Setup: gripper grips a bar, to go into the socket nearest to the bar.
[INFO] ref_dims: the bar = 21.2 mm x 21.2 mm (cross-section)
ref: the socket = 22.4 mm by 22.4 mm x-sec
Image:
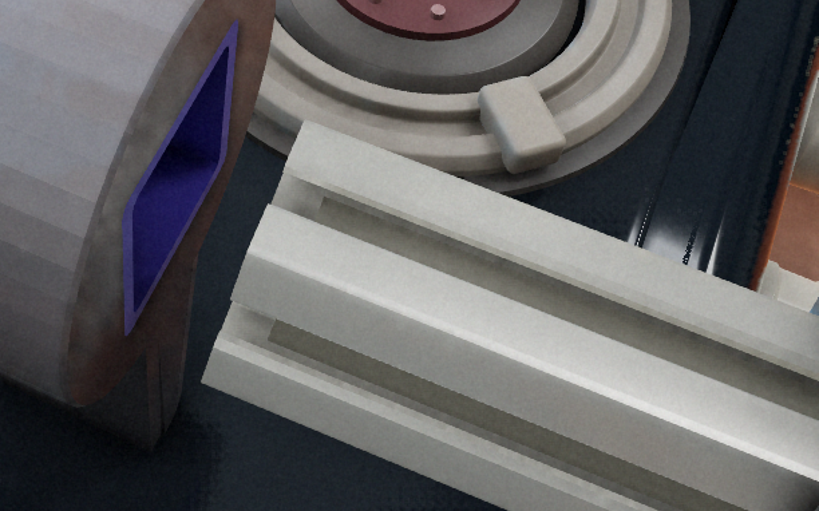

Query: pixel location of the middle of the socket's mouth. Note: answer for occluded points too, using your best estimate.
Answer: (180, 182)

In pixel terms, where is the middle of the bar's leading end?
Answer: (252, 250)

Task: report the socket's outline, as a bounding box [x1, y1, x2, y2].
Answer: [132, 40, 229, 317]

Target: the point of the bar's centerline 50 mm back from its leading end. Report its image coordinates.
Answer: (734, 443)

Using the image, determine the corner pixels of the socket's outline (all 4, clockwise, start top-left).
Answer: (229, 40), (219, 163), (133, 317), (132, 205)

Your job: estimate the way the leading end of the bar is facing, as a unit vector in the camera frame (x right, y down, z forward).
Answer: [-0.92, -0.36, 0.14]

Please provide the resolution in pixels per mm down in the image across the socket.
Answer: 9.5

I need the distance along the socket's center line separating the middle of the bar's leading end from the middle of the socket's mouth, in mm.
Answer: 10.2 mm

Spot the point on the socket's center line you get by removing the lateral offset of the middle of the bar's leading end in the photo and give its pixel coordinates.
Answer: (269, 218)

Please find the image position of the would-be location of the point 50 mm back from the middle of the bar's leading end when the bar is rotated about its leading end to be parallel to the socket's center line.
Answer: (748, 456)

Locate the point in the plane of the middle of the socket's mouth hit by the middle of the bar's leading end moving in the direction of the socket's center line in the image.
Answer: (163, 213)

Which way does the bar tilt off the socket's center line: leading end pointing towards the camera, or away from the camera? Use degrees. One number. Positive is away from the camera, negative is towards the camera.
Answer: -7

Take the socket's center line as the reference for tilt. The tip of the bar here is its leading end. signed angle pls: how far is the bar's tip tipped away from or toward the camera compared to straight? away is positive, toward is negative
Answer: -7°

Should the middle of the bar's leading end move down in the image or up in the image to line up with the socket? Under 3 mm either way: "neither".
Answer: Up

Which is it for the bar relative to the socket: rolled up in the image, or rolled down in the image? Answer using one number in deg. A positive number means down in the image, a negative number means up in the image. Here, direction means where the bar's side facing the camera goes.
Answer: -14

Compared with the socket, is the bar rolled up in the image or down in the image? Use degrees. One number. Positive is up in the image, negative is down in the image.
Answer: 14

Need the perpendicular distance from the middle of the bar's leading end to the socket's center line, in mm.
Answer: 4.2 mm
